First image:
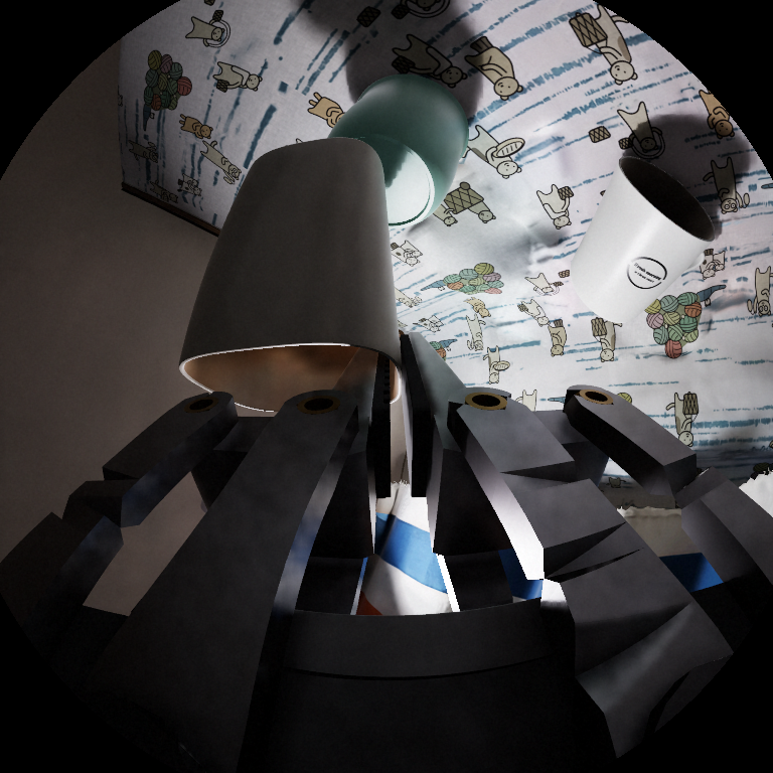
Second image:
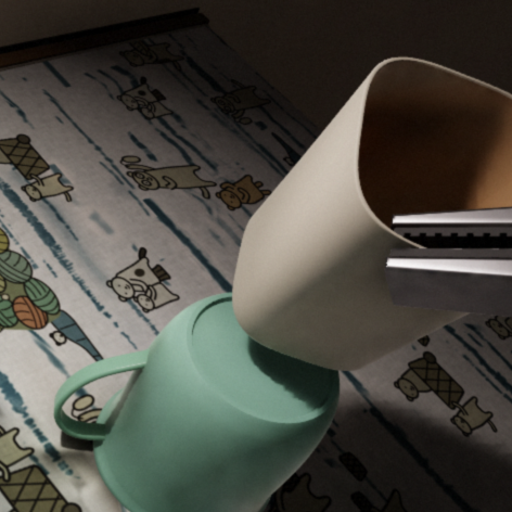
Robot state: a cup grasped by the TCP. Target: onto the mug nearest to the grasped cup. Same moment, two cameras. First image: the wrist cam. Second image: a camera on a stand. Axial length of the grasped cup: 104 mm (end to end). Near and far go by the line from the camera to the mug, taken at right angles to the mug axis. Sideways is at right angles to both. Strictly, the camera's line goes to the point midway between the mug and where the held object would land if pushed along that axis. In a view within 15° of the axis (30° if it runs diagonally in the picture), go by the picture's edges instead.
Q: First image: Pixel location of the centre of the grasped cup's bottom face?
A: [320, 192]
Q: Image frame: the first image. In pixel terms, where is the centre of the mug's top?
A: [376, 185]
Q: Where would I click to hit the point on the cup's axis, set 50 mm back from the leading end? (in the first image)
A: [309, 263]
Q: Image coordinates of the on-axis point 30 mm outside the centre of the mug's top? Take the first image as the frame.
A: [358, 218]
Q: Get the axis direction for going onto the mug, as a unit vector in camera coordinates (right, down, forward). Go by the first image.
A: [0.27, -0.92, 0.27]
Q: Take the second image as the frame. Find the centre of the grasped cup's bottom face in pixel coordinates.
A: [308, 288]
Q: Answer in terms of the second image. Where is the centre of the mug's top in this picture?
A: [263, 354]
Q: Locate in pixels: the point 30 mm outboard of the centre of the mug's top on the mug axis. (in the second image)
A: [298, 310]
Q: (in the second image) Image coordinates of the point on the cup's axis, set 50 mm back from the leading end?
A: [371, 237]
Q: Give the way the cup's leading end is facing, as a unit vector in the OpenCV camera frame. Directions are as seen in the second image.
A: [-0.24, 0.39, 0.89]
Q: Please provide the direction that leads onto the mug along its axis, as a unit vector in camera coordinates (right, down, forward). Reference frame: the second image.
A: [-0.31, 0.64, 0.70]
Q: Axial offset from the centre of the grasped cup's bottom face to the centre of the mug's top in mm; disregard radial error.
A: 22.1 mm
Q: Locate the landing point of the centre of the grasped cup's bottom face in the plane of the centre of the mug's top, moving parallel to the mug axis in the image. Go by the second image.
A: [284, 319]
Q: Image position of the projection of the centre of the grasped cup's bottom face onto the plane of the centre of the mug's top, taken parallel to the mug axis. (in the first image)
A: [336, 170]
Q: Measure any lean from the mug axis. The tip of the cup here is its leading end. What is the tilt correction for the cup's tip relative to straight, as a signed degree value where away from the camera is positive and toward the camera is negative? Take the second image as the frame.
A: -16°
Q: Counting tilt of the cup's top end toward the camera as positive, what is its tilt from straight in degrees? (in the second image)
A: 16°
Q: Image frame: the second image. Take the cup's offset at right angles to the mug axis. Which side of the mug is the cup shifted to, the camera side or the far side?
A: The far side, 24.4 mm.
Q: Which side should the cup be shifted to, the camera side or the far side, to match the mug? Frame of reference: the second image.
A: The camera side, 24.4 mm.
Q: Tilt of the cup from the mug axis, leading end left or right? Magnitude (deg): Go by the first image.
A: Left, 15 degrees
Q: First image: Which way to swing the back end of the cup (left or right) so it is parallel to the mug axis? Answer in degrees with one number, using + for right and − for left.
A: -15
